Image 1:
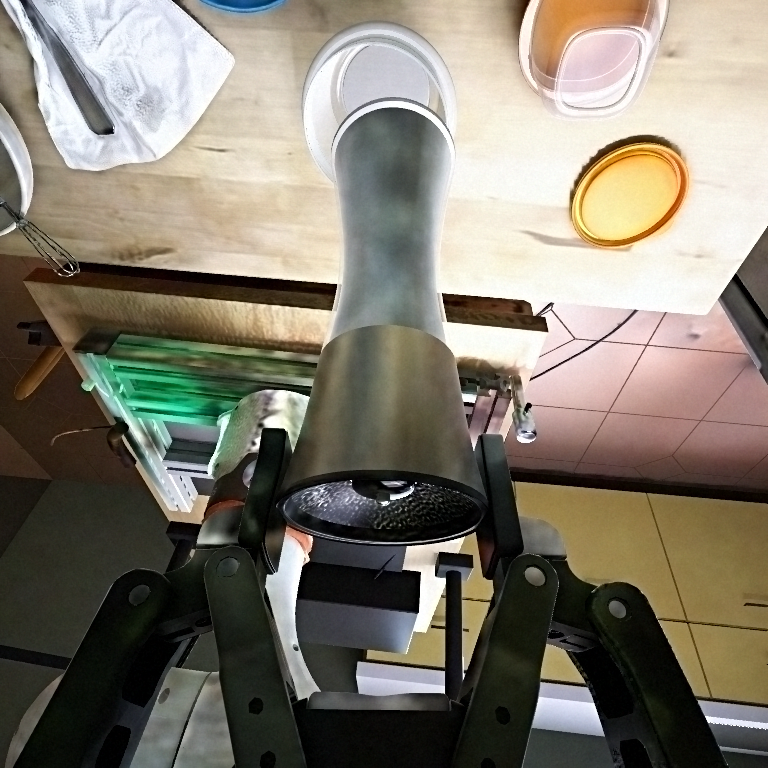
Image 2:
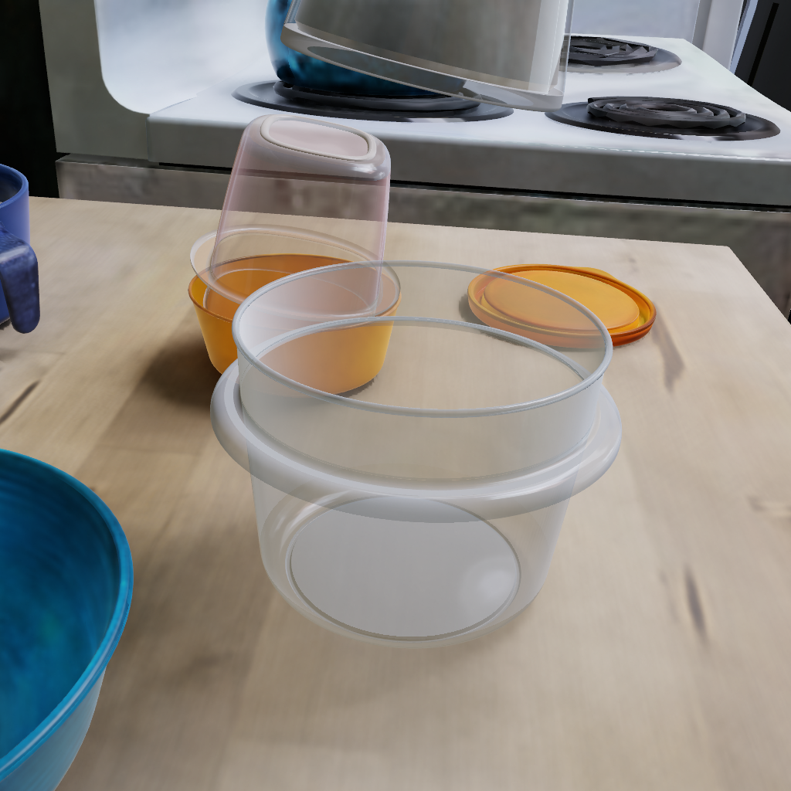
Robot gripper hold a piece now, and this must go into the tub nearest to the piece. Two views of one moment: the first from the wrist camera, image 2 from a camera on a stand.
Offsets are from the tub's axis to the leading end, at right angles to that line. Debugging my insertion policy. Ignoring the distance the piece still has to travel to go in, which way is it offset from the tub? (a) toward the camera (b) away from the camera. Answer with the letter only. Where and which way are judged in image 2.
b
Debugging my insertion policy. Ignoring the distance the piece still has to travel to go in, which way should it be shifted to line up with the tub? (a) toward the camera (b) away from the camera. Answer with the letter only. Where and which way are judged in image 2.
a
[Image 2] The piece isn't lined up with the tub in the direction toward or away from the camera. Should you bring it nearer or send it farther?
Nearer
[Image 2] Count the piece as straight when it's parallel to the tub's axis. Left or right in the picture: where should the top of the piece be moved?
Left
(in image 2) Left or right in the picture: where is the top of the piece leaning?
Right
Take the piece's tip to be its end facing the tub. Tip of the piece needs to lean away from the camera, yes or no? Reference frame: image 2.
Yes
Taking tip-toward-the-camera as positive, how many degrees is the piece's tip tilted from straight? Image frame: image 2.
4 degrees
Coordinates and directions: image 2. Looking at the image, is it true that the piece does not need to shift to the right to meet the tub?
No
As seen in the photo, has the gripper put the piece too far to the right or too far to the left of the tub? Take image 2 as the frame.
It has put it too far to the left.
